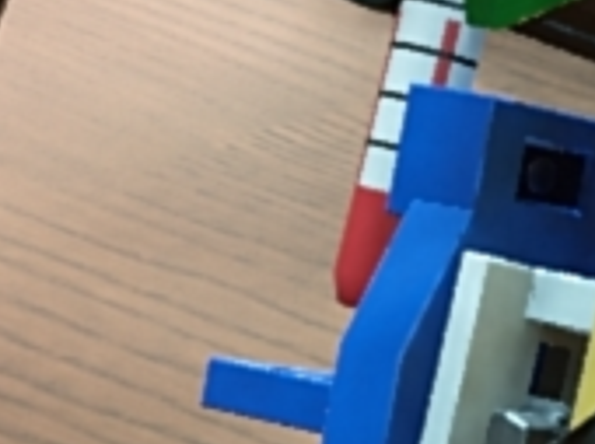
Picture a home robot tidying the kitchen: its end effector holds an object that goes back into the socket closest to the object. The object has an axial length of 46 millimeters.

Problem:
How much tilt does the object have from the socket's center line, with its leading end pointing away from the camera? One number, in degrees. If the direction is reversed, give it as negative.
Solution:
-2

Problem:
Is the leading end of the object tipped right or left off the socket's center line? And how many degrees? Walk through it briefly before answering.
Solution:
Leading end at [369, 312]
30 mm back along its center line: [442, 21]
If it were straight, that would be at [428, 17]
The difference has a component of 14.6 px right
At about 10.07 px/mm, that's 14.6 / 10.07 = 1.4 mm
Its rear end leans asin(1.4 / 30) = 3° that way, so its leading end points left
Answer: left, 3°

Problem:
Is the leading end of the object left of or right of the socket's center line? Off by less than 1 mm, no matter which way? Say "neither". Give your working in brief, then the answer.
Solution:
Leading end at [369, 312], socket at [317, 377]
Gap along the axis ≈ 7.2 mm
Pushed straight in, it lands at [355, 383]
Its miss has a component of 38.4 px right
Scale that way ≈ 10.12 px/mm
Offset = 38.4 / 10.12 = 3.8 mm
Answer: right
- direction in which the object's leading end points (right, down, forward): [-0.24, 0.97, -0.02]
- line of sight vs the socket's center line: 88°
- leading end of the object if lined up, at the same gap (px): [331, 305]
